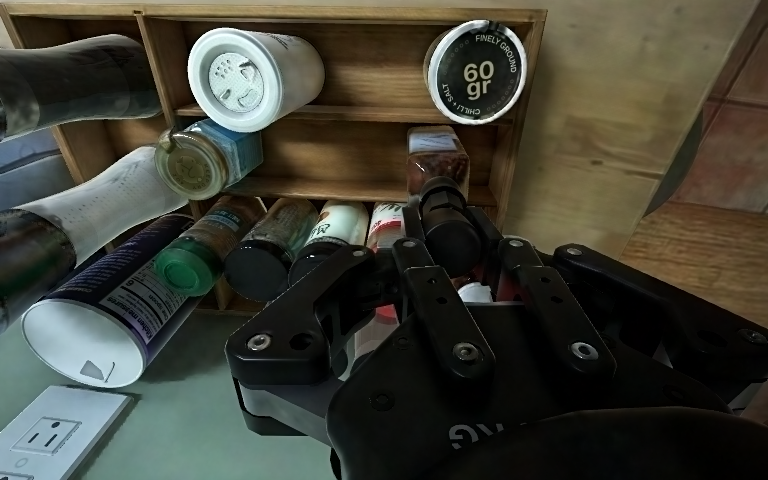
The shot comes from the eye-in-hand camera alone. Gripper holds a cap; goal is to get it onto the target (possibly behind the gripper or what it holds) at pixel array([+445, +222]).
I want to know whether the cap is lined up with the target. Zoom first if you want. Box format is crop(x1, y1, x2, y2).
crop(390, 180, 500, 290)
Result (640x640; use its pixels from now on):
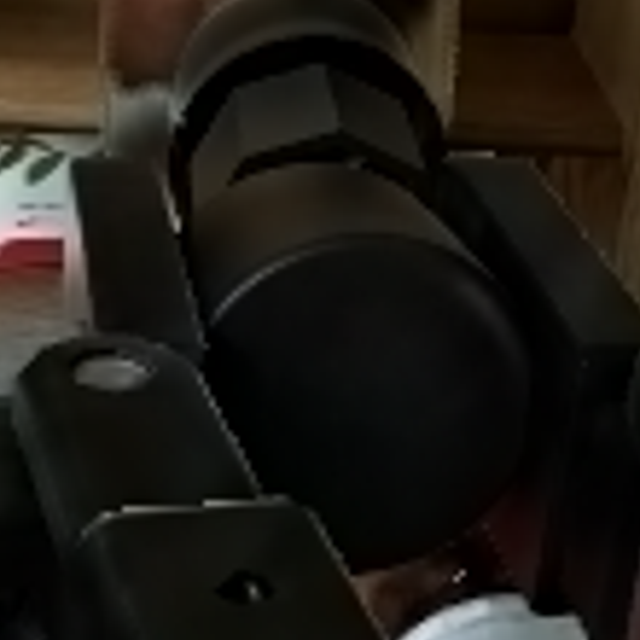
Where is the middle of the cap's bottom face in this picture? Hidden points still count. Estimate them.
[304, 316]
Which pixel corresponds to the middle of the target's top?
[320, 246]
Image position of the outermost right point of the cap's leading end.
[462, 278]
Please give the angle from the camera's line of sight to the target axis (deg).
27
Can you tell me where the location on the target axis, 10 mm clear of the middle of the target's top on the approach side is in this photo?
[331, 300]
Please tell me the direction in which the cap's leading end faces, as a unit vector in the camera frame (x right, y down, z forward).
[-0.03, -0.36, 0.93]
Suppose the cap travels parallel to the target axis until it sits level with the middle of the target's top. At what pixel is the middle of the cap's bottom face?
[292, 250]
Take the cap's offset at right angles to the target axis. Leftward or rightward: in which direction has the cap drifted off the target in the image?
Leftward
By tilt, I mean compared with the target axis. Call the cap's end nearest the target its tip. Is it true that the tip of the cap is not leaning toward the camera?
Yes
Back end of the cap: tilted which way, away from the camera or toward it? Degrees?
Toward the camera, 6°
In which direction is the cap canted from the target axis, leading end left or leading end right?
left
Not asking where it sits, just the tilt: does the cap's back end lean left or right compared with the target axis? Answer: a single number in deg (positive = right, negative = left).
7
